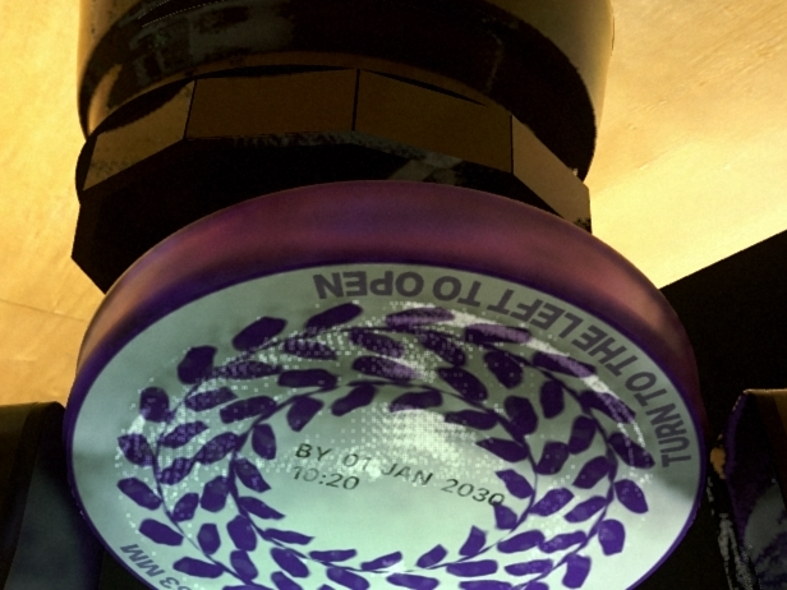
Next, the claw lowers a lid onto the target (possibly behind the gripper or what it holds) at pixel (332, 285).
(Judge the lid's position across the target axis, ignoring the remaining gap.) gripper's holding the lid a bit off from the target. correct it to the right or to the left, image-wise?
to the left
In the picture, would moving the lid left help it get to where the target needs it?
Yes
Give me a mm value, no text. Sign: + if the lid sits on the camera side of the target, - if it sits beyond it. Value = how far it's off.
-1.9
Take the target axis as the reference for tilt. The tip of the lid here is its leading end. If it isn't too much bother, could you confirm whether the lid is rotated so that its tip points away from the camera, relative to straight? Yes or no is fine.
Yes
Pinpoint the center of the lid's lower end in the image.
[383, 426]
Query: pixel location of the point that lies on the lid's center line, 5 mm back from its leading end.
[383, 464]
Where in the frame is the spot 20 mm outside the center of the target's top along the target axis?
[317, 454]
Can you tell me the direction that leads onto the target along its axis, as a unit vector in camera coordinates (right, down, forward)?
[0.06, -0.86, 0.51]
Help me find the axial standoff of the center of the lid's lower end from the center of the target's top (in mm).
15.9
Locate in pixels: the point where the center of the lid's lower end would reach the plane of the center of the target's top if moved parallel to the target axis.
[390, 297]
